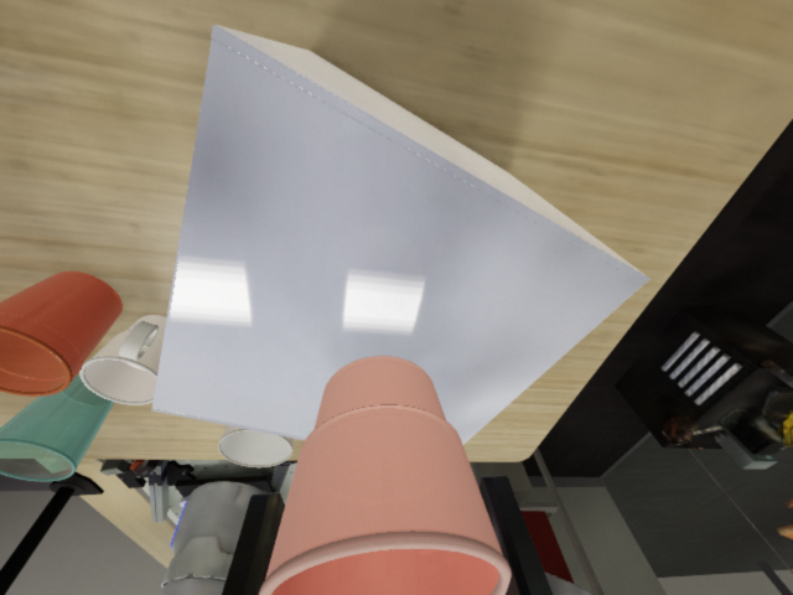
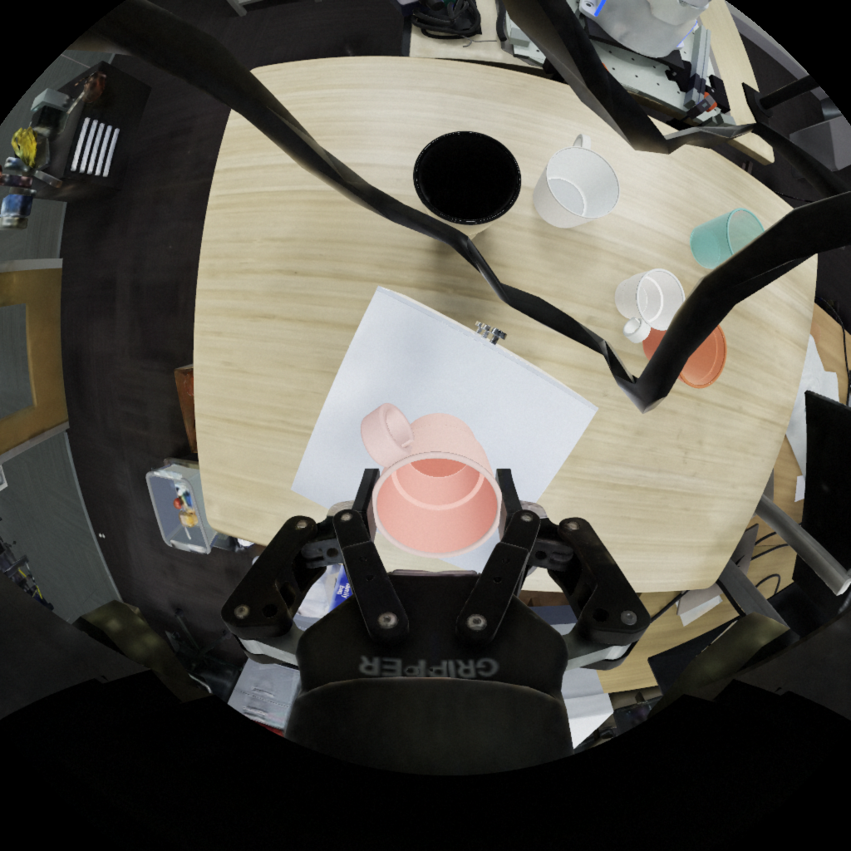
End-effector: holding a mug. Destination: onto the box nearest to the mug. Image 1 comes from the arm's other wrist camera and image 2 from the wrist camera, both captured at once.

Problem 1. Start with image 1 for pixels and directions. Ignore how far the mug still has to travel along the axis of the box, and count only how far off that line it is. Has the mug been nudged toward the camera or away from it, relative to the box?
Away from it
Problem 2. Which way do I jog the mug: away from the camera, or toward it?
toward
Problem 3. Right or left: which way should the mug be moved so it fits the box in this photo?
right
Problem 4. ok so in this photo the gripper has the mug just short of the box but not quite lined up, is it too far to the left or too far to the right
too far to the left
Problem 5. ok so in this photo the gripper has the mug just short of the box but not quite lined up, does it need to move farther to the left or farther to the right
farther to the right
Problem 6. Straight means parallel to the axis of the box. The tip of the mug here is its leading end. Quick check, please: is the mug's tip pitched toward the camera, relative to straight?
No
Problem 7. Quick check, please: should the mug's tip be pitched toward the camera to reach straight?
Yes
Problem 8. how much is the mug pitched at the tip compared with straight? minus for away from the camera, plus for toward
-5°
